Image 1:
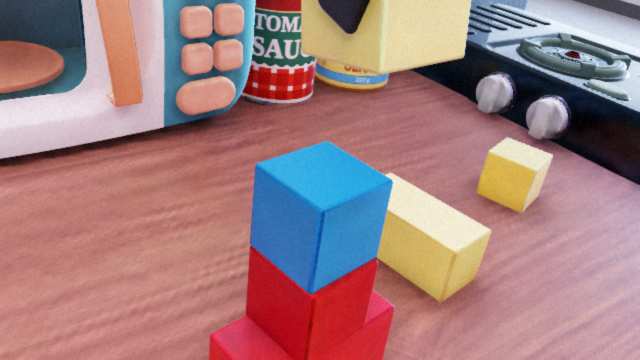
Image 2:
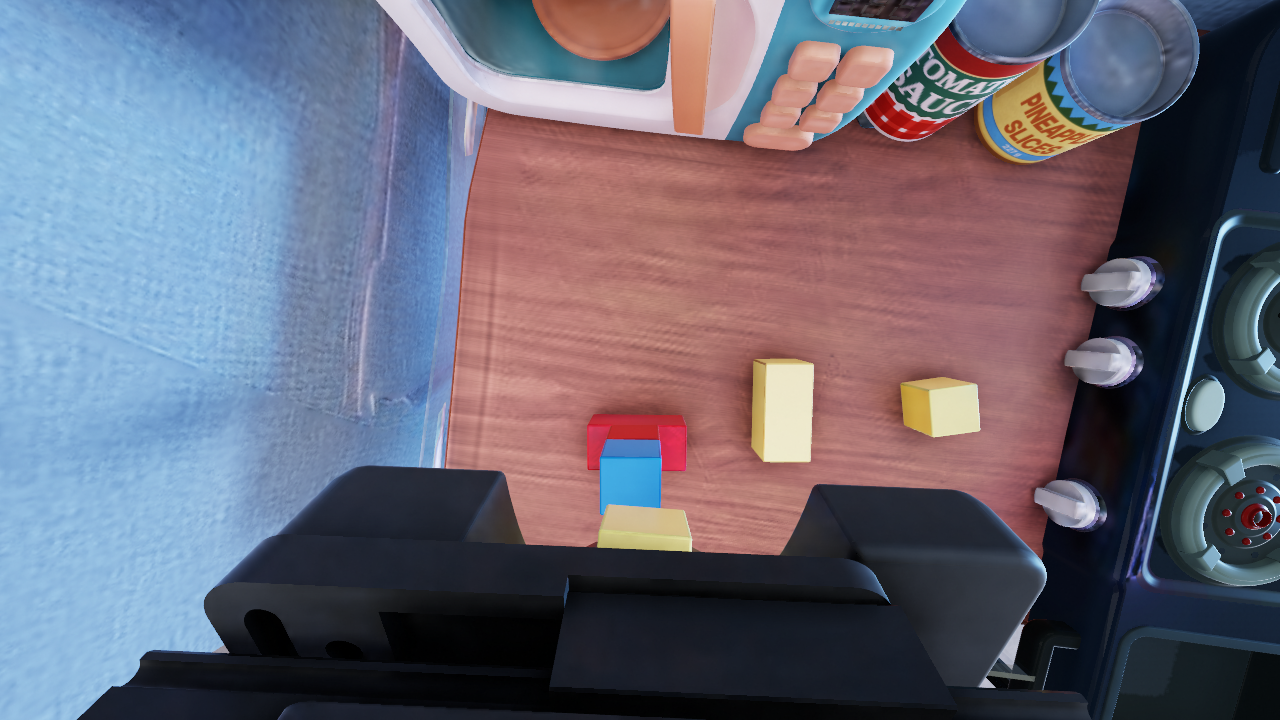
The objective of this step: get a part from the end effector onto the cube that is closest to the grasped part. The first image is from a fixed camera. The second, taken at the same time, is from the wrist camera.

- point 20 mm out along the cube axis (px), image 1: (334, 107)
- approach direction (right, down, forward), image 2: [0.01, -0.10, 1.00]
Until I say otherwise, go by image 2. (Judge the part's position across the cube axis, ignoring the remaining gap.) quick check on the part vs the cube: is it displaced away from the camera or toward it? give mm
away from the camera, 7.7 mm
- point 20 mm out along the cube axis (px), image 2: (628, 505)
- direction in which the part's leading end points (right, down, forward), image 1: [-0.02, 0.91, 0.41]
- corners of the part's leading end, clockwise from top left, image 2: (605, 503), (684, 509), (679, 585), (600, 579)
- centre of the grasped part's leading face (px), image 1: (381, 56)
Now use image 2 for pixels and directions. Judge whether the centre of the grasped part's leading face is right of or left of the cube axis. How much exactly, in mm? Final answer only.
right, 6.3 mm
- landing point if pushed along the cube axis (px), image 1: (359, 178)
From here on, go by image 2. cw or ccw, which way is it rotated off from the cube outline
cw
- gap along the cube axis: 35.9 mm
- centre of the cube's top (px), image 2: (630, 486)
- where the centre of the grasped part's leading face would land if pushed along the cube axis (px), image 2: (643, 503)
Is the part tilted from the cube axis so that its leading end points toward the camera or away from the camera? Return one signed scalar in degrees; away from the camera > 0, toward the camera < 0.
9
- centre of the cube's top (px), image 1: (324, 171)
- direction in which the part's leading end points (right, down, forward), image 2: [0.01, 0.06, 1.00]
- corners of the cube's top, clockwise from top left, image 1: (253, 162), (327, 139), (396, 180), (321, 211)
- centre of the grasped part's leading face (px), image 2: (642, 544)
